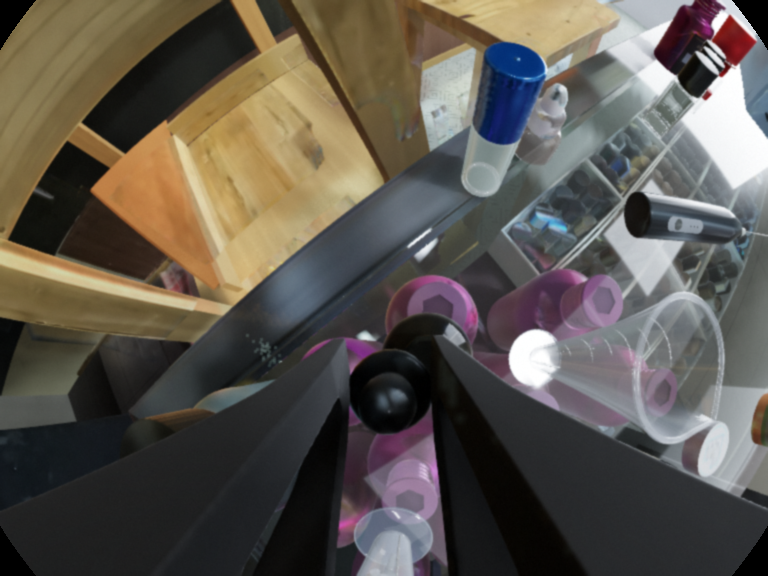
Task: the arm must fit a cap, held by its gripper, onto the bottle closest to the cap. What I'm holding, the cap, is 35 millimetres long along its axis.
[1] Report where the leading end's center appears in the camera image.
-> (391, 386)
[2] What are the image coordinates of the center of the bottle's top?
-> (428, 362)
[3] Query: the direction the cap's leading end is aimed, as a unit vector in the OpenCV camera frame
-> [0.05, 0.17, 0.98]
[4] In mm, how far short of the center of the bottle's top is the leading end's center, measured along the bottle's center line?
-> Hard to tell when looking along the axis: about 0 to 11 mm. A side view would help.
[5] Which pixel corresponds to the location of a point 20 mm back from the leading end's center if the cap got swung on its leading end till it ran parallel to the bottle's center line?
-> (383, 397)
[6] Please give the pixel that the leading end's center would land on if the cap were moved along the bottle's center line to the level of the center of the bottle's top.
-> (392, 384)
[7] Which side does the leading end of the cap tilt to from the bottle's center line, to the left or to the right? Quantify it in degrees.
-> 3.8 degrees left
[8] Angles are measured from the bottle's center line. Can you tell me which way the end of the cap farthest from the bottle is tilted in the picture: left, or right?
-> Right
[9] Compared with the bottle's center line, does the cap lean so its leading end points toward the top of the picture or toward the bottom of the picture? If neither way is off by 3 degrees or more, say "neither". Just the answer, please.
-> neither
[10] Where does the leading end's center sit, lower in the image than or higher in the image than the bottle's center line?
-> lower
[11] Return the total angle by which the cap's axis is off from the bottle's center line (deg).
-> 3.8
